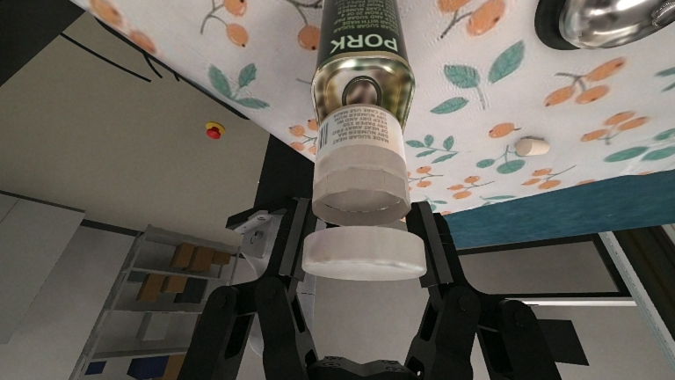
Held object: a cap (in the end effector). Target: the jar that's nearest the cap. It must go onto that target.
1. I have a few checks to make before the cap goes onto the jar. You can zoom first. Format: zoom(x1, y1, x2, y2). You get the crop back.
zoom(260, 100, 450, 290)
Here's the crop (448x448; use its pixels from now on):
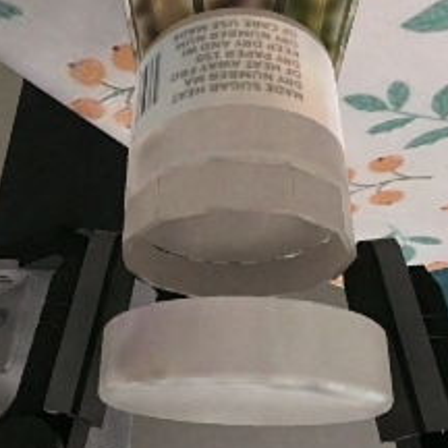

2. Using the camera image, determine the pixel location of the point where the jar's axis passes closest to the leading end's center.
(237, 336)

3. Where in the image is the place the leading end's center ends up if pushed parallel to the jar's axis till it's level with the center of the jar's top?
(239, 268)

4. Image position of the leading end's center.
(241, 340)

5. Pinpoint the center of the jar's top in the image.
(236, 261)

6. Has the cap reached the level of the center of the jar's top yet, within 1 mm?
No

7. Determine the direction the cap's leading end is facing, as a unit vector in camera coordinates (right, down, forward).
[0.04, -0.88, 0.47]

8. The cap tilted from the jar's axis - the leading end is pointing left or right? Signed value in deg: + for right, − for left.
+0.8

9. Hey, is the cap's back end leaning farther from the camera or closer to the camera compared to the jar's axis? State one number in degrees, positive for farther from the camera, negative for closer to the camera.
+0.6

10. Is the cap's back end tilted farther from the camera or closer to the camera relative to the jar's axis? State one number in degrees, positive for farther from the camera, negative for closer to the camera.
+0.6

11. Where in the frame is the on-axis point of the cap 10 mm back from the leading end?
(241, 392)

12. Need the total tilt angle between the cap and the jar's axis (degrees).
1.0
